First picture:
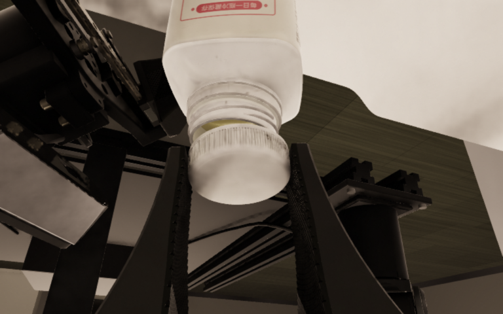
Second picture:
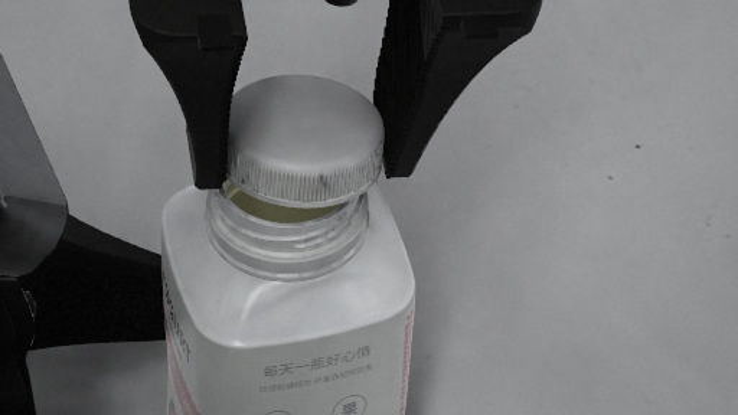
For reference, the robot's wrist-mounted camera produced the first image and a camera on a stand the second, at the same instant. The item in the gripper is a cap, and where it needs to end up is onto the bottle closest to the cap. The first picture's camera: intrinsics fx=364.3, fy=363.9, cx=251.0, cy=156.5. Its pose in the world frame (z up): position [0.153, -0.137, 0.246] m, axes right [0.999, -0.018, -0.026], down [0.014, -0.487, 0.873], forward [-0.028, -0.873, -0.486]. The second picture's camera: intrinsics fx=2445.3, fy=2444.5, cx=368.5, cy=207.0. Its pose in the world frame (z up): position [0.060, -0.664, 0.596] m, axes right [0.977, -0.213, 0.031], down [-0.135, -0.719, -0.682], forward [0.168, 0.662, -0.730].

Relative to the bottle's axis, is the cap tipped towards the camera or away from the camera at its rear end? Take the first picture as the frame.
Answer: Towards
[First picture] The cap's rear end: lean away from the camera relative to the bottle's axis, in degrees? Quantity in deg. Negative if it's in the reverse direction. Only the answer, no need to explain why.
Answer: -8
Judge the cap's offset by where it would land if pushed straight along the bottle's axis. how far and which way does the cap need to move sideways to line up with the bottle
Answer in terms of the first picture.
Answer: 3 mm left
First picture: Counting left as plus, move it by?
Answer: 3 mm
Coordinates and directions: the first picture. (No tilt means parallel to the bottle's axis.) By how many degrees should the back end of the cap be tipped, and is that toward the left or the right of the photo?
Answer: 4°, toward the left.
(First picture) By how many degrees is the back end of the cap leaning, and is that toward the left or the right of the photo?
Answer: 4°, toward the right.
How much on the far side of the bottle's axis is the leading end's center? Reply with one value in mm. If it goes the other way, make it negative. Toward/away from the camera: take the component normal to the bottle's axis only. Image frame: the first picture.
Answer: 1
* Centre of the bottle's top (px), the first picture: (232, 143)
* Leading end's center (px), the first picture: (238, 156)
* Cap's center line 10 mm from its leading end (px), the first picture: (239, 177)
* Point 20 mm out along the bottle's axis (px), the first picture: (230, 188)
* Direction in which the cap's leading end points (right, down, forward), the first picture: [-0.06, -0.80, 0.60]
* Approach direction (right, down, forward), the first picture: [0.03, -0.87, 0.49]
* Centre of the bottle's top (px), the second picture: (287, 173)
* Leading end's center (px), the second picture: (299, 157)
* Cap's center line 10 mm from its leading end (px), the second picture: (302, 123)
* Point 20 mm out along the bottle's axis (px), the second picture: (288, 114)
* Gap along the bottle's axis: 6 mm
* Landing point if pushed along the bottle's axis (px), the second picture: (299, 174)
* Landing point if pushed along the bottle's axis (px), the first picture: (239, 144)
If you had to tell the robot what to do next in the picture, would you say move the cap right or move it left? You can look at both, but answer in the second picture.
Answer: I'd say move it left.
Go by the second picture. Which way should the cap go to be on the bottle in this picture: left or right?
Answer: left
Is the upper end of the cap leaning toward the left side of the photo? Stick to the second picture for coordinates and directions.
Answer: No
